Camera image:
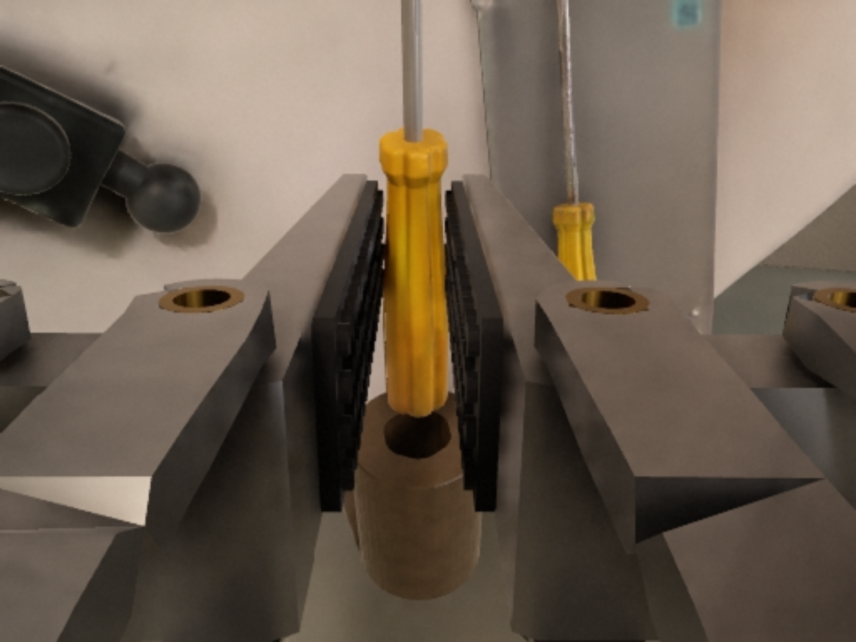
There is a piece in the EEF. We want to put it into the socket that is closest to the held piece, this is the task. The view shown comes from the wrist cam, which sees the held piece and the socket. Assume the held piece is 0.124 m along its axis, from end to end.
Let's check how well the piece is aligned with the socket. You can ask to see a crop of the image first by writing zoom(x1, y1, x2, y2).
zoom(290, 170, 620, 500)
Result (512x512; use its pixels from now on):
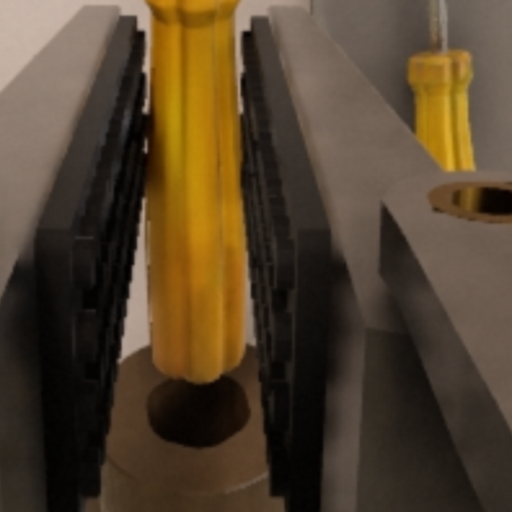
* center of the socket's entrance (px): (197, 407)
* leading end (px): (197, 358)
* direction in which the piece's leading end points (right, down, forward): [0.00, 0.79, 0.62]
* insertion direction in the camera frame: [0.01, 0.78, 0.62]
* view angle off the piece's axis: 46°
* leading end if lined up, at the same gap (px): (196, 340)
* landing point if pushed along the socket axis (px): (198, 426)
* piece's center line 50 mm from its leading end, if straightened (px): (188, 23)
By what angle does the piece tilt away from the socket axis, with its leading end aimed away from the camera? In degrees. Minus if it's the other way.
-1
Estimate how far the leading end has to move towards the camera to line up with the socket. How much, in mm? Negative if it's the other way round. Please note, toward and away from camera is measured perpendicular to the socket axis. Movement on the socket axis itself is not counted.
-3.5
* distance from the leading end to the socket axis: 3.5 mm
